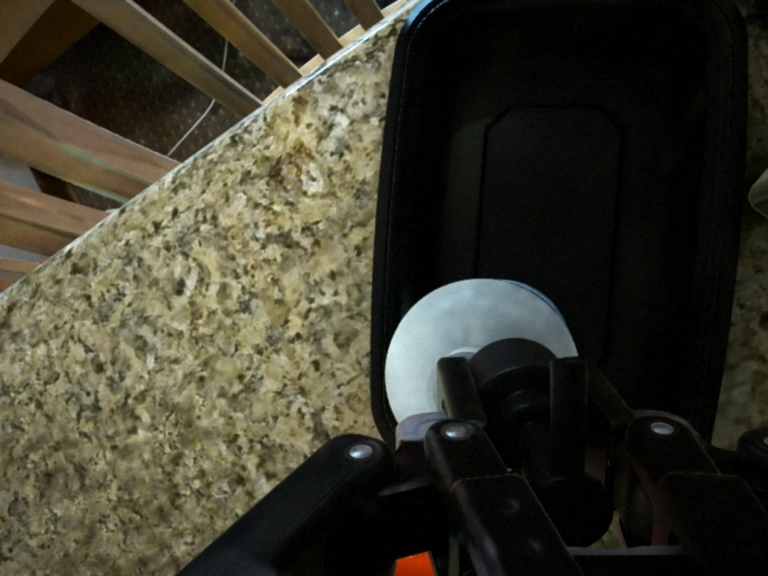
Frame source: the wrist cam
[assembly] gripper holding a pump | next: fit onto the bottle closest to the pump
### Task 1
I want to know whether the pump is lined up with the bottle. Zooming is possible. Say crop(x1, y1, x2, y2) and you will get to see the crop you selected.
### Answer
crop(330, 246, 660, 576)
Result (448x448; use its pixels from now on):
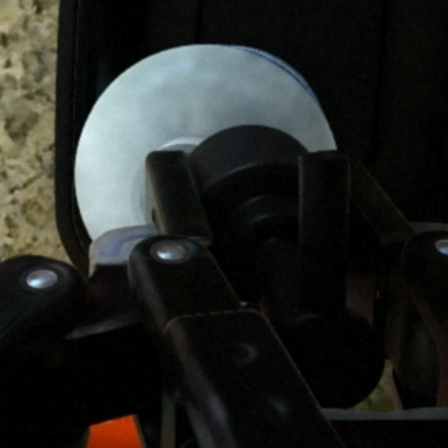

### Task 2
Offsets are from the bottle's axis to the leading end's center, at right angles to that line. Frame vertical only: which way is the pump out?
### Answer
Toward the top

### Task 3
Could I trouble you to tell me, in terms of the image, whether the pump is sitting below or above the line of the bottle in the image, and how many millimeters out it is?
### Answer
Above, 4.5 mm

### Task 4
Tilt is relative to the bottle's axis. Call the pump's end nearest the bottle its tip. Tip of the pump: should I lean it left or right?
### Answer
Right.

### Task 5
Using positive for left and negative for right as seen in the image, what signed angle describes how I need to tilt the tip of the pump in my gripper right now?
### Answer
-14°

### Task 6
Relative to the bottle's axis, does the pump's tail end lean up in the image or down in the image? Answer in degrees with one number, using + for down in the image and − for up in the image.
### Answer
17

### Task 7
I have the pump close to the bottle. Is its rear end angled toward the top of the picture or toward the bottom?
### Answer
Bottom

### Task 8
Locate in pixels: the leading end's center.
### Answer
[247, 189]

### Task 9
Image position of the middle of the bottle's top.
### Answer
[186, 200]

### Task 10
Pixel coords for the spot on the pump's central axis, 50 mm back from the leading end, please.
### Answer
[316, 345]

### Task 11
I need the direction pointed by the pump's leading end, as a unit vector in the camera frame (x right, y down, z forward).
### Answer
[0.00, -0.28, 0.96]

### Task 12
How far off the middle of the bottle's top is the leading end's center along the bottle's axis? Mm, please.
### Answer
Unclear from nearly end-on: roughly 9 to 29 mm. A side view would settle it.

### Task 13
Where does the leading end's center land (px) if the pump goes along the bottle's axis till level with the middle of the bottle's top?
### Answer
[250, 180]
